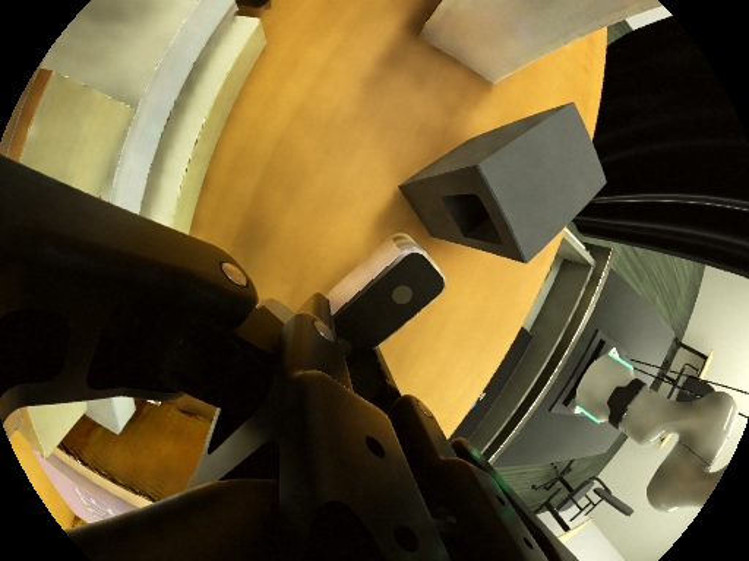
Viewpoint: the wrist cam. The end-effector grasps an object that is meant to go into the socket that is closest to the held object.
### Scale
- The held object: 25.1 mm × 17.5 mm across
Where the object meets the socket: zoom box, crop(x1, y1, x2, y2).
crop(280, 110, 550, 380)
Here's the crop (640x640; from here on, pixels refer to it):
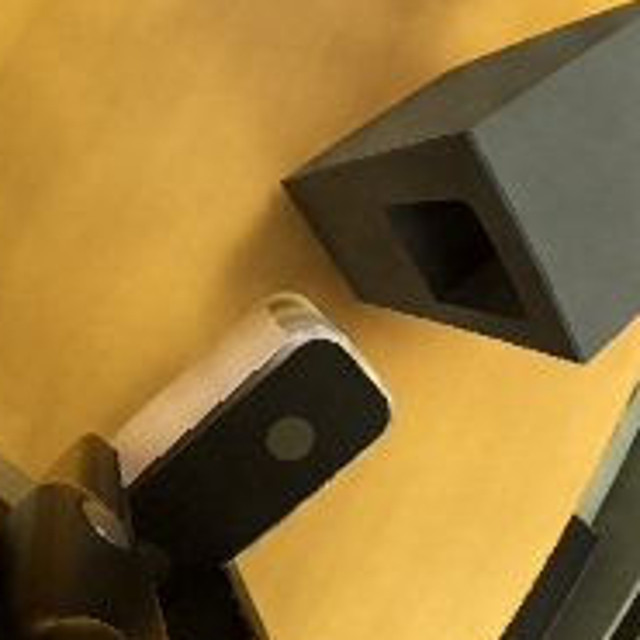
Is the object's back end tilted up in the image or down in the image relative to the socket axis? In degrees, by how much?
down, 4 deg
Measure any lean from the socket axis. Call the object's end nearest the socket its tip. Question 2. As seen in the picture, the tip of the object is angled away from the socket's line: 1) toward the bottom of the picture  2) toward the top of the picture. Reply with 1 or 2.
2
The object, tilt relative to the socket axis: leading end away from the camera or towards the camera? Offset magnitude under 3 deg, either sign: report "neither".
towards
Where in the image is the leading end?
(345, 339)
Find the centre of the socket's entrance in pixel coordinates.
(450, 258)
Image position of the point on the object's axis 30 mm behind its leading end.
(180, 484)
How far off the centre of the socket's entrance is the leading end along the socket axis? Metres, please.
0.0202 m
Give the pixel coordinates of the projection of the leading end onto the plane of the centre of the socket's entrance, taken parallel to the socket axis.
(456, 254)
